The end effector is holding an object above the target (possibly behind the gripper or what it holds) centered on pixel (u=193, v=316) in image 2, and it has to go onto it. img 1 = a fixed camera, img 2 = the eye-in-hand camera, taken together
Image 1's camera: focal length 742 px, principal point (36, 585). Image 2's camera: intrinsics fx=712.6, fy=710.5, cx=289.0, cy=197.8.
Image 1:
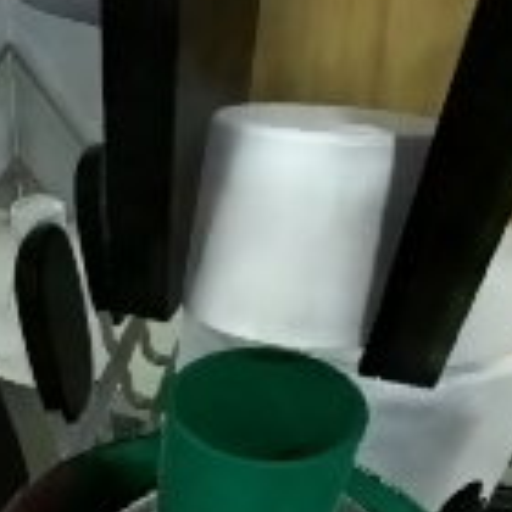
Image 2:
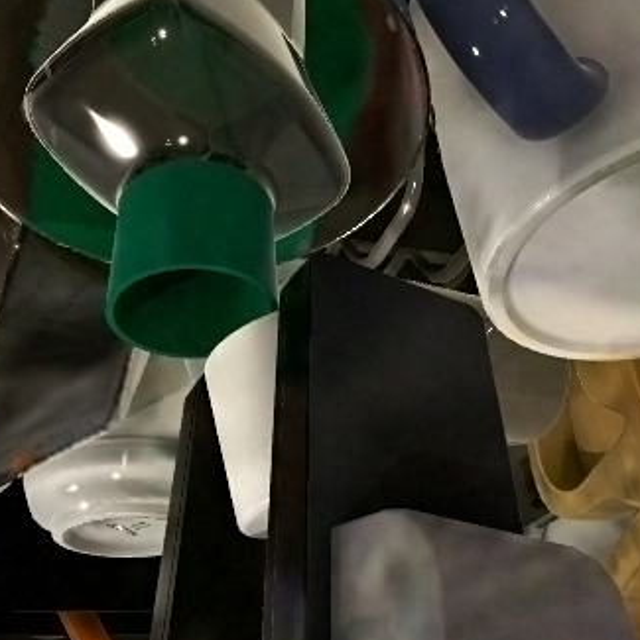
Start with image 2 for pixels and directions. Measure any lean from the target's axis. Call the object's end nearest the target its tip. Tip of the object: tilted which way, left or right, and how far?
12° to the left
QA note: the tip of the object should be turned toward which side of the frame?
Right
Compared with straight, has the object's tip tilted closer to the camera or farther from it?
Closer to the camera.
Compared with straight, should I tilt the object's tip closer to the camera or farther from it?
Farther from the camera.
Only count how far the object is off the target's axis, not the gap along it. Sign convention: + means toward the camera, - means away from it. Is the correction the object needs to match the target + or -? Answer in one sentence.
The correction is +.
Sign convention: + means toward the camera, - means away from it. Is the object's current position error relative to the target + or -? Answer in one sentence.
The error is -.
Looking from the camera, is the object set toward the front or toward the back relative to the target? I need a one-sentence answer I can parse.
It is set toward the back.
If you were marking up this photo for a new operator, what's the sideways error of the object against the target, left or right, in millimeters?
Right, 12.6 mm
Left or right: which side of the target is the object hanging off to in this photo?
right
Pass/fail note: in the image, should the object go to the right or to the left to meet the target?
To the left
